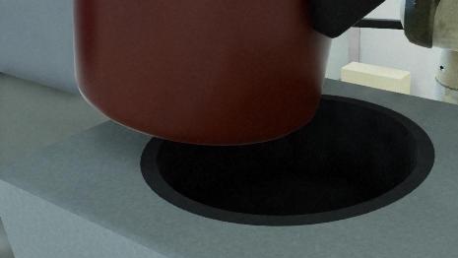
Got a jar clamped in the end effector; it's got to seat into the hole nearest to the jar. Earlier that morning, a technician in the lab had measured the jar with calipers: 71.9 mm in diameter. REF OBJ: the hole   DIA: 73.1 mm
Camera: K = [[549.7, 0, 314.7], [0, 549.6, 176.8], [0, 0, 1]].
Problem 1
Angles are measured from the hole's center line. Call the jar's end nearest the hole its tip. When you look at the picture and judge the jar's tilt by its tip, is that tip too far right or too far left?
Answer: The tip is too far left.
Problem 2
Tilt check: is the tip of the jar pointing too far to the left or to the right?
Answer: left
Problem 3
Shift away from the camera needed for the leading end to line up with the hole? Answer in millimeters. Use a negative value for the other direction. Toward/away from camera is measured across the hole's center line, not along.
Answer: -23.4
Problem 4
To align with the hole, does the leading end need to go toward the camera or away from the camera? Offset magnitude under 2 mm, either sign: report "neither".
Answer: Toward
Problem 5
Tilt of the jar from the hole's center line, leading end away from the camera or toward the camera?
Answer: Away
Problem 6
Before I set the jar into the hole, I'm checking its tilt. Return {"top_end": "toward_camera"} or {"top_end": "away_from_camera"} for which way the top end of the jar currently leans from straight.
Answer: {"top_end": "toward_camera"}
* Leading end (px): x=202, y=93
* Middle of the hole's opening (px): x=288, y=144
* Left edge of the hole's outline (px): x=157, y=154
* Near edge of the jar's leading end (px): x=197, y=148
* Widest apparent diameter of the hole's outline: 262 px
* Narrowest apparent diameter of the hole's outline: 117 px
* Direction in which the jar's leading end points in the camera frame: [-0.18, 0.84, 0.51]
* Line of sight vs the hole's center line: 64 deg
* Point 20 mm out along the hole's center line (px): x=286, y=77
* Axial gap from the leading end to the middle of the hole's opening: 8.1 mm
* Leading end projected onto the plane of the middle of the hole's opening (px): x=205, y=118
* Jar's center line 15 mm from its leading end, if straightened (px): x=196, y=45
